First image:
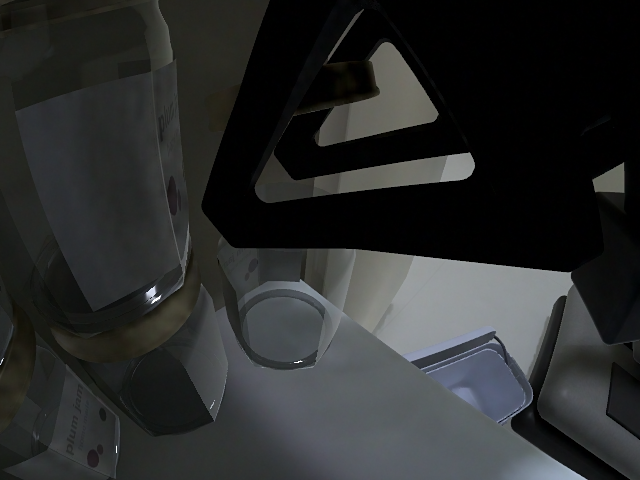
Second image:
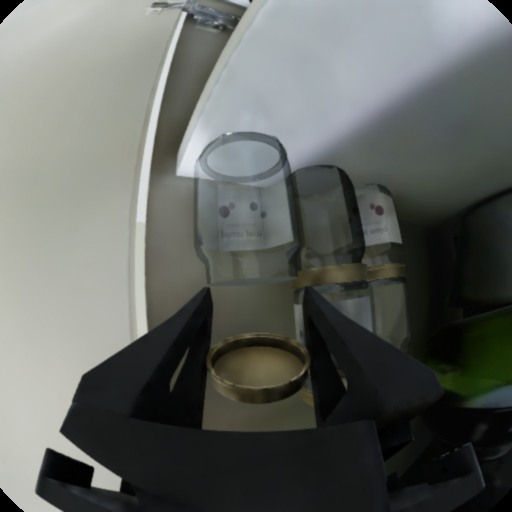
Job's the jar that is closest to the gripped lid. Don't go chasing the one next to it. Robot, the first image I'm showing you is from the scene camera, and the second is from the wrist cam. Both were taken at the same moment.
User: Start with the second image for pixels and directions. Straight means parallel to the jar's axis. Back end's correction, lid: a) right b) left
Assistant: a

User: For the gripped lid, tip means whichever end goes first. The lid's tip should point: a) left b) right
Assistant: a

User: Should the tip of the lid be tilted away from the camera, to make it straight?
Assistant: Yes

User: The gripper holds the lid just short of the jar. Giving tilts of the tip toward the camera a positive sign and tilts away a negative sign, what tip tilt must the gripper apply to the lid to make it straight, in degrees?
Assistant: -19°
